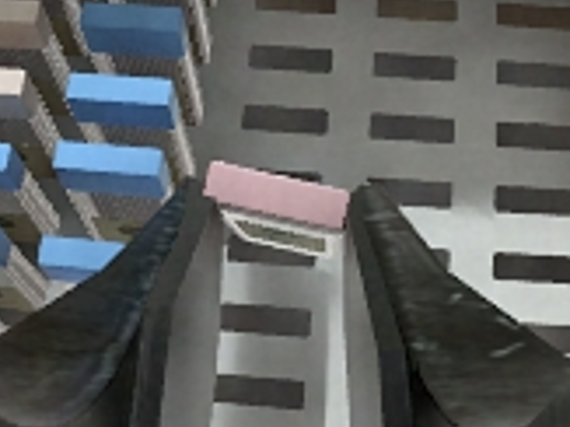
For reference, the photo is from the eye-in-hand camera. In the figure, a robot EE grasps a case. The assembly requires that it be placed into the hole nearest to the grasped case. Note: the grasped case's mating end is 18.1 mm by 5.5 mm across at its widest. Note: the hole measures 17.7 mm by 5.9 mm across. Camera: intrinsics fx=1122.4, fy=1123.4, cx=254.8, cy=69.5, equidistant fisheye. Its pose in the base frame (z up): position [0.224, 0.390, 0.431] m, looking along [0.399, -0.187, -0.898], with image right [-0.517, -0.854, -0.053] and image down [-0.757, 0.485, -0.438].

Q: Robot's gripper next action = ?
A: Tilt the case's top 13 deg away from the camera, pivoting on its lower end. Roll it 8 deg counterclockwise, as seen from its top. Move the case 0.4 cm left. Then push it straight in.
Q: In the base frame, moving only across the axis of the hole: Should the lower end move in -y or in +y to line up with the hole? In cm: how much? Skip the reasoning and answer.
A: 0.4 cm +y
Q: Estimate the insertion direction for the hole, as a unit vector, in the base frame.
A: [0.00, 0.00, -1.00]
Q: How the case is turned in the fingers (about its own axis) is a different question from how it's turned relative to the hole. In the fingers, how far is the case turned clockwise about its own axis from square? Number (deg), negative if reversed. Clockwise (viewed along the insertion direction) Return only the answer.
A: +12
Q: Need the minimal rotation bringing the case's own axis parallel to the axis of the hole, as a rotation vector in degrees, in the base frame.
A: [7, 11, 0]
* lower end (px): [292, 236]
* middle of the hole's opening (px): [272, 250]
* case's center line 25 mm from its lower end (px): [288, 226]
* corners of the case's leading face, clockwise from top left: [249, 212], [342, 233], [335, 260], [242, 239]
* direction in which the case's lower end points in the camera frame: [0.06, 0.22, 0.97]
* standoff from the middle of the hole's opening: 0.8 cm
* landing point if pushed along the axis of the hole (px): [293, 249]
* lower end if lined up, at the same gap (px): [270, 238]
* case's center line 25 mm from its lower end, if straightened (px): [289, 192]
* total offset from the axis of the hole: 0.4 cm
